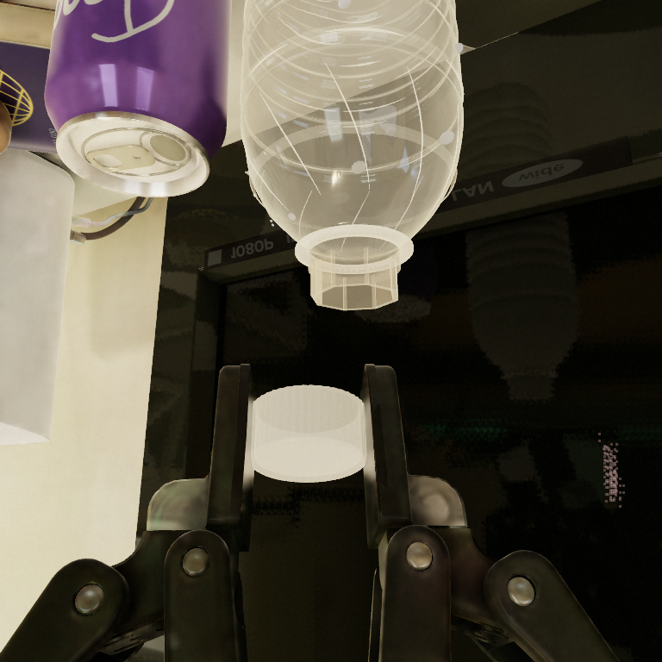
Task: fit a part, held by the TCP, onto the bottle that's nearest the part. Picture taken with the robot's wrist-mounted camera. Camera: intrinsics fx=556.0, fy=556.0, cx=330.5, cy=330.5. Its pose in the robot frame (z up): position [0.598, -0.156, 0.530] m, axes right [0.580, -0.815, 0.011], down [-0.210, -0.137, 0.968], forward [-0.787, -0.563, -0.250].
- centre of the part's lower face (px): (308, 412)
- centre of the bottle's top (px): (355, 297)
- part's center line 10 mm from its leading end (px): (308, 449)
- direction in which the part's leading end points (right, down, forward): [-0.02, -0.83, 0.56]
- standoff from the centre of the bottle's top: 30.1 mm
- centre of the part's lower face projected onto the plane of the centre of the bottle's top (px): (308, 297)
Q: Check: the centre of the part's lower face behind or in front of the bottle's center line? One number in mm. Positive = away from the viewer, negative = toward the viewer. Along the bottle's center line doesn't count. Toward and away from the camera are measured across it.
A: -0.5
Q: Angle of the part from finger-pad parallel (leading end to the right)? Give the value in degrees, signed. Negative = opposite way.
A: 0
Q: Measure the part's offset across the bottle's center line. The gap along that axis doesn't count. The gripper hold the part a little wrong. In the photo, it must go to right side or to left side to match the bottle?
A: Right side
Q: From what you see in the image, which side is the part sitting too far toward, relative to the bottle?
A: The left
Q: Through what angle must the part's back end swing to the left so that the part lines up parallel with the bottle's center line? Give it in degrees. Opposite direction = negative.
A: 1
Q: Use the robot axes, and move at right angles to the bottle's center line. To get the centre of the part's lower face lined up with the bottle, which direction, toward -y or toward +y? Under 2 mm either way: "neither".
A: -y
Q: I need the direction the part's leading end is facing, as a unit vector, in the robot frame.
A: [-0.28, -0.18, -0.94]
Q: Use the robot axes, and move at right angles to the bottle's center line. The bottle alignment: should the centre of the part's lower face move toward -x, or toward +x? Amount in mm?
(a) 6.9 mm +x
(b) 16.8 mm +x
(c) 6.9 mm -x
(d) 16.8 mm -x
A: a
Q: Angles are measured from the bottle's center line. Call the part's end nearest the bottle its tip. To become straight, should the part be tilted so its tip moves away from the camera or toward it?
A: It should be tilted so its tip moves toward the camera.
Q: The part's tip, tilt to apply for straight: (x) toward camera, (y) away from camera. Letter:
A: x
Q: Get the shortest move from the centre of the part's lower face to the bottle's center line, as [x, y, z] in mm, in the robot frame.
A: [6.9, -10.5, 0.0]
